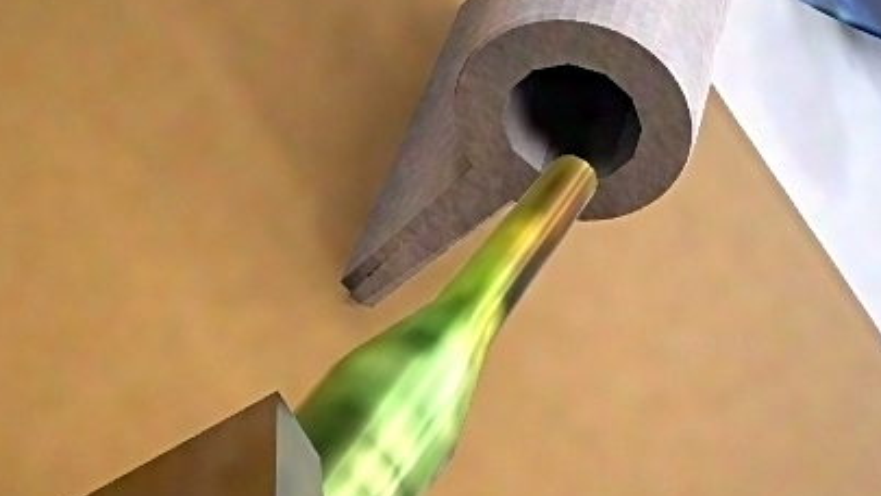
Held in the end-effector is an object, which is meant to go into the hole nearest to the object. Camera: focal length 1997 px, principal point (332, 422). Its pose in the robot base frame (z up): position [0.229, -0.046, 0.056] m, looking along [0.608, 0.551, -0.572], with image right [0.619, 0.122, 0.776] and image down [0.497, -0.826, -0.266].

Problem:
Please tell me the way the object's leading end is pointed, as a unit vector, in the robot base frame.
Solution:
[0.41, 0.90, 0.13]
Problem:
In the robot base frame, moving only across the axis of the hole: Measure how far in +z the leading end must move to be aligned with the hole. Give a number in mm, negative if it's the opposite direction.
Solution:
-1.6
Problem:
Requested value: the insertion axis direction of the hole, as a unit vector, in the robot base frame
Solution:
[0.25, 0.97, 0.00]
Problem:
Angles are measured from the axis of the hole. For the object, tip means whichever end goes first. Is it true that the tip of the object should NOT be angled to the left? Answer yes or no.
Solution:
no
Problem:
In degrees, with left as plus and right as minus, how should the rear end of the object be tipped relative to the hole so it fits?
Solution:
-12°
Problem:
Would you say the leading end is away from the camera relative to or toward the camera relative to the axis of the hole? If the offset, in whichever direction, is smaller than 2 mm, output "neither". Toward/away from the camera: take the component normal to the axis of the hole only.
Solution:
neither
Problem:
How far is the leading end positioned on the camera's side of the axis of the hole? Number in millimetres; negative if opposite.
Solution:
1.1
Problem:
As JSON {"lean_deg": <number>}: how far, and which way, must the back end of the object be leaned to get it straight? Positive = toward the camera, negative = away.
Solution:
{"lean_deg": -2}
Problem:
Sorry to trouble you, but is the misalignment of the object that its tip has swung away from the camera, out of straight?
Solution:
Yes
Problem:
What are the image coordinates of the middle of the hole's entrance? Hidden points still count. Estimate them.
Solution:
(571, 124)
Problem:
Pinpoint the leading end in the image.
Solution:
(573, 177)
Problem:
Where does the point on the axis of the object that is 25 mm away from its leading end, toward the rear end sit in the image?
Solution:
(391, 410)
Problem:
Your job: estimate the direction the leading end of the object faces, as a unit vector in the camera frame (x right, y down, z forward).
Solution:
[0.46, -0.57, 0.68]
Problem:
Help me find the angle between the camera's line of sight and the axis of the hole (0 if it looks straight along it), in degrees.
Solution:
36 degrees
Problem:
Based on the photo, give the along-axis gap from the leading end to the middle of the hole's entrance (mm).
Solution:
6.6 mm
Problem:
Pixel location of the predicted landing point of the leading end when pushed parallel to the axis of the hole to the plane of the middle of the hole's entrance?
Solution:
(593, 116)
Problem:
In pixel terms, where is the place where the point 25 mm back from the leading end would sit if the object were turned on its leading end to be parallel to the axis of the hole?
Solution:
(481, 458)
